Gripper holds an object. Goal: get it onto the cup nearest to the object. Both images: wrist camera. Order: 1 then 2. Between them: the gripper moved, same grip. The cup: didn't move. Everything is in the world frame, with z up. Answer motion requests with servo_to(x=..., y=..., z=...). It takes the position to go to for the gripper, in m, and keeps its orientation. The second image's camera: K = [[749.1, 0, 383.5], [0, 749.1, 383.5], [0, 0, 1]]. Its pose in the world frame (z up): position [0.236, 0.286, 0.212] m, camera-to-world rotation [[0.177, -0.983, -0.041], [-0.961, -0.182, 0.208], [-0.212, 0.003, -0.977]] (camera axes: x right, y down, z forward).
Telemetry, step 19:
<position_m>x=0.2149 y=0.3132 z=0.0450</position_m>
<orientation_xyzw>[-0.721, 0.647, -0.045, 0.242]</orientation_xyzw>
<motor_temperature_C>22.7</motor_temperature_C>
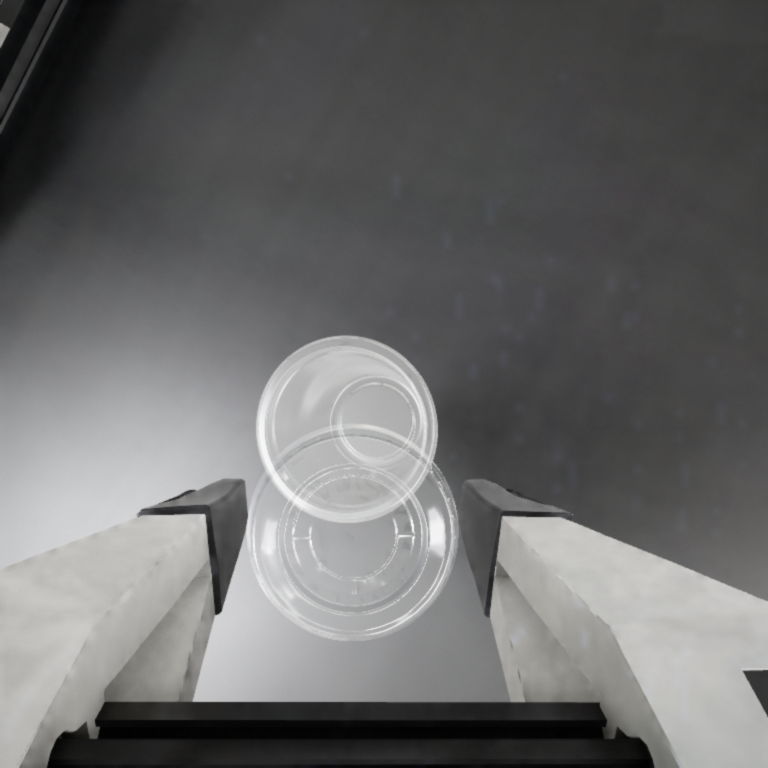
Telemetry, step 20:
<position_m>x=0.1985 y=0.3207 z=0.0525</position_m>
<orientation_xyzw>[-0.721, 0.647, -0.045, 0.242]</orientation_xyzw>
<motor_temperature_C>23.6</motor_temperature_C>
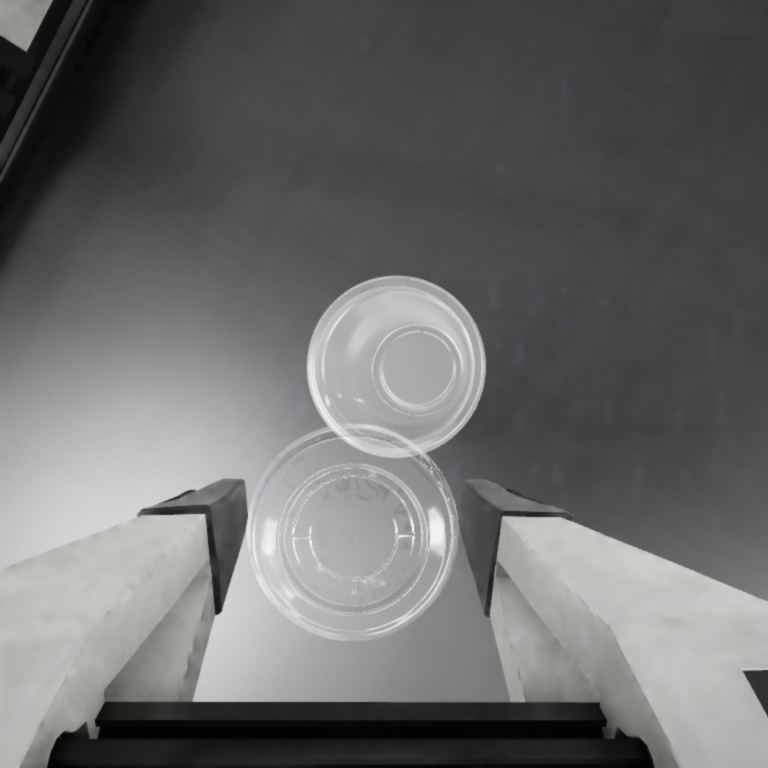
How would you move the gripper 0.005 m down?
servo_to(x=0.1985, y=0.3207, z=0.0475)
